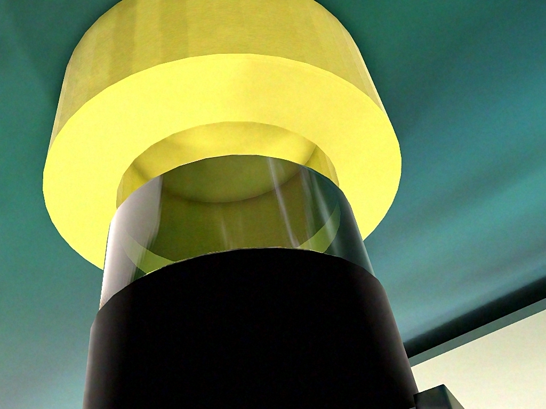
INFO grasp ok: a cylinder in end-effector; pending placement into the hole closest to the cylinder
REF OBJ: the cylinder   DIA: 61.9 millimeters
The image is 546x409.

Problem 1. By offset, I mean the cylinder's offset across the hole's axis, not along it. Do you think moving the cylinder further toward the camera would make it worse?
Yes
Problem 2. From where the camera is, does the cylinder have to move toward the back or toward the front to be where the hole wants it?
back
